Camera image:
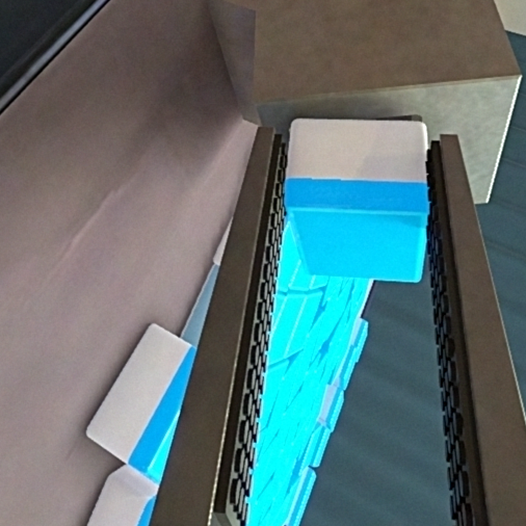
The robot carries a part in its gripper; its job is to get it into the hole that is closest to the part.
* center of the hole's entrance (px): (359, 164)
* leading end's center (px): (360, 164)
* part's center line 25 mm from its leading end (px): (358, 248)
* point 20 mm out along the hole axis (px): (366, 228)
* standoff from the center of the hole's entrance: 2.8 mm
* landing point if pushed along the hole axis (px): (359, 155)
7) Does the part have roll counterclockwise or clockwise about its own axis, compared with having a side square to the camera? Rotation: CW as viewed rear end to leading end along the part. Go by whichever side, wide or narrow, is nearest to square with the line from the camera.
counterclockwise
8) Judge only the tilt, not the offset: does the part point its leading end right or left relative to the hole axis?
right
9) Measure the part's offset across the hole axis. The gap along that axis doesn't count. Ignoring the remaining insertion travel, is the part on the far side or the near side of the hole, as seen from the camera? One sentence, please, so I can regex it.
It is on the near side.
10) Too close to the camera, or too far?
Too close.
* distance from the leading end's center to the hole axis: 5.7 mm
